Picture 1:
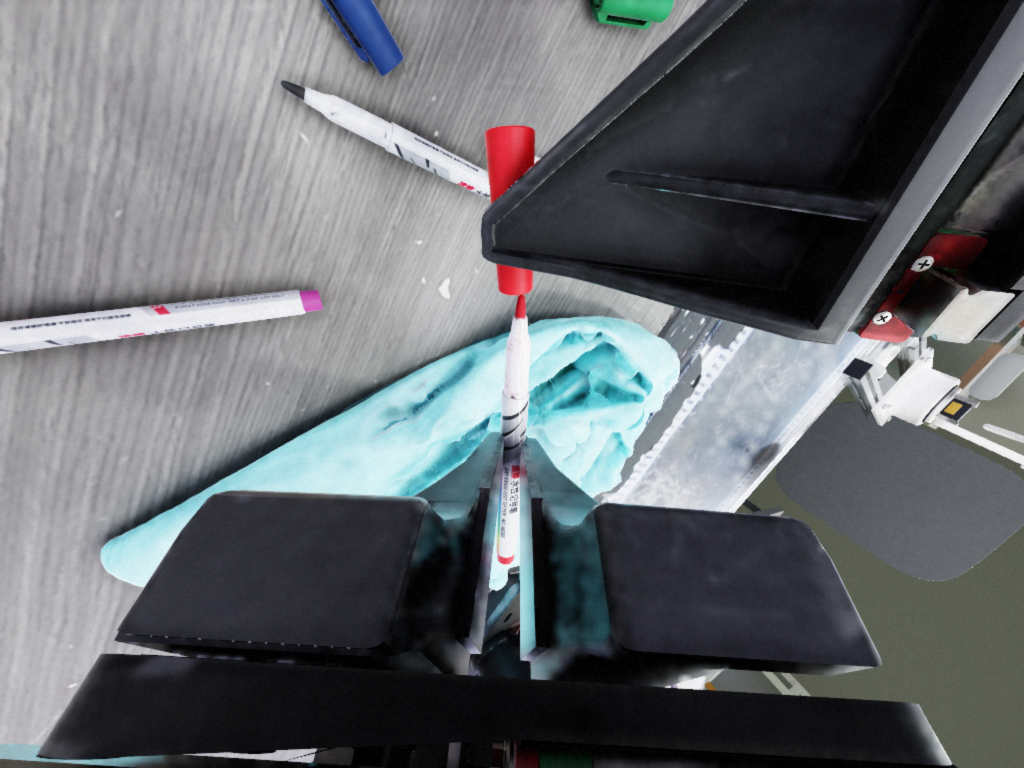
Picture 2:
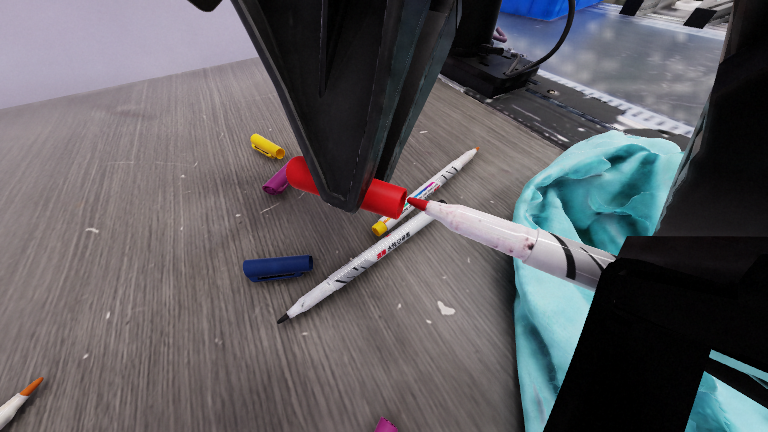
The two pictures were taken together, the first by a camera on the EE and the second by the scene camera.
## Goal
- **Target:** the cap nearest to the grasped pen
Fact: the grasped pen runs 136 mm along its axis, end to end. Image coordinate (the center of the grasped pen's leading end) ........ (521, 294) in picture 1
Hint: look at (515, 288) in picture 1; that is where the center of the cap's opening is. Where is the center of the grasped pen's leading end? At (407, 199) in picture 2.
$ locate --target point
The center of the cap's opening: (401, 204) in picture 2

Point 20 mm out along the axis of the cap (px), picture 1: (517, 343)
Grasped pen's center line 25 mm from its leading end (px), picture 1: (517, 365)
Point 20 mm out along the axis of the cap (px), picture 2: (463, 223)
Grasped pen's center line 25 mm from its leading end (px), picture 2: (486, 229)
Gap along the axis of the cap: 0.0014 m
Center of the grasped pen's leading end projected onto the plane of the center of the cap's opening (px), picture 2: (403, 198)
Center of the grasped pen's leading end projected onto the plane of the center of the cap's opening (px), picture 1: (521, 290)
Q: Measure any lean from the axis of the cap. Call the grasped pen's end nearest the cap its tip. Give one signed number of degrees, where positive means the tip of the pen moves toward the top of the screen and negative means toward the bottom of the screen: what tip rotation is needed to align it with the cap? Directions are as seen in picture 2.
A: -4
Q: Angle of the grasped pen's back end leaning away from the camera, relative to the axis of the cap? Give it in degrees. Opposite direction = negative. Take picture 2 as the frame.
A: -8
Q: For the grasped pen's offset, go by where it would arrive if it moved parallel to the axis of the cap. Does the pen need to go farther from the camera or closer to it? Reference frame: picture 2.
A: Farther from the camera, by 1.4 mm.
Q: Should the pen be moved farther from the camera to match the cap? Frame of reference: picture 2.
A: Yes
